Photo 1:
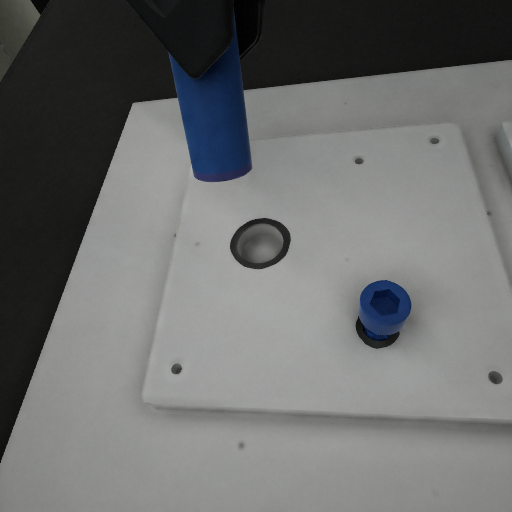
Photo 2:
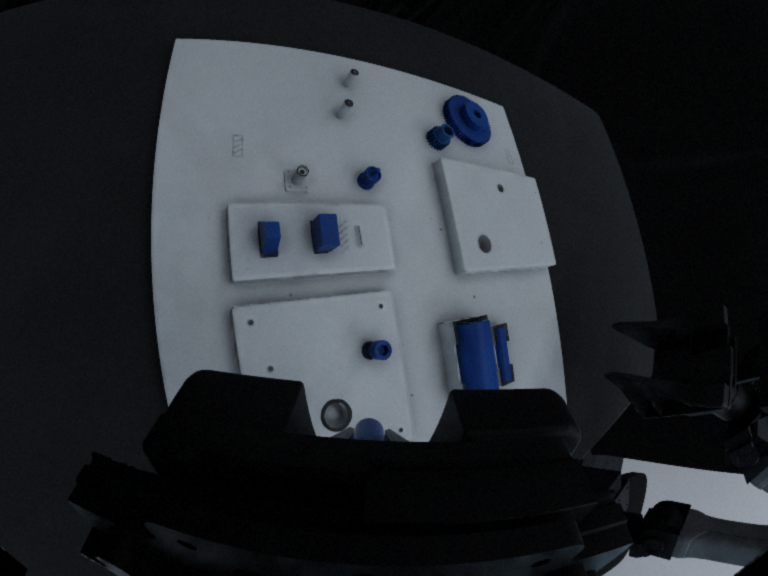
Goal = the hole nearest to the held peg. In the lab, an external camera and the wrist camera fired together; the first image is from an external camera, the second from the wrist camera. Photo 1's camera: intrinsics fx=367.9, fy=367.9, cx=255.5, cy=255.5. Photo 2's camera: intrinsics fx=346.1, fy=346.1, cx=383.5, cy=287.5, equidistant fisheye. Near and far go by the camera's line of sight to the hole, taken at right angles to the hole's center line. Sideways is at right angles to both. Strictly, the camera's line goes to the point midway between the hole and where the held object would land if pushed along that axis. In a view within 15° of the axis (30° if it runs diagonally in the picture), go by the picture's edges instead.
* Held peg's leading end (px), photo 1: [223, 172]
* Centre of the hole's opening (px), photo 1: [259, 242]
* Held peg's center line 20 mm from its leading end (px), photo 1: [210, 92]
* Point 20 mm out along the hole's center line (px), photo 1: [249, 208]
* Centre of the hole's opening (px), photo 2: [336, 415]
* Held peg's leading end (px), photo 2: [369, 431]
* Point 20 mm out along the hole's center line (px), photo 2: [349, 420]
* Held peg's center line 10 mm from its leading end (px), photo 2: [369, 437]
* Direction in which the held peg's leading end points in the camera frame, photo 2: [-0.04, 0.11, 0.99]
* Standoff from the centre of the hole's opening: 39.3 mm
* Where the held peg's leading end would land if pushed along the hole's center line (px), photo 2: [341, 419]
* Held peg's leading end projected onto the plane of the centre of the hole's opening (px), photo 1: [250, 249]
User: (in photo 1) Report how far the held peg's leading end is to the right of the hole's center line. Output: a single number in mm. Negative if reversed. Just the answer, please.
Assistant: -4.1
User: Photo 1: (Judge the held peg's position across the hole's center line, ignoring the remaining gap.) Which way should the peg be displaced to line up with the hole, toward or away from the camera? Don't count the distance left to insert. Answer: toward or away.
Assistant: away
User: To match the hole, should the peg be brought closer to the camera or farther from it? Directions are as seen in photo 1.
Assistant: Farther
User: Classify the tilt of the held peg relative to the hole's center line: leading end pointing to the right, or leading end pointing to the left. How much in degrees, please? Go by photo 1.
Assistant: Left, 9°
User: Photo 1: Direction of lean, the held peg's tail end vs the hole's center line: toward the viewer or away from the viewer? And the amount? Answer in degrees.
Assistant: Away, 27°
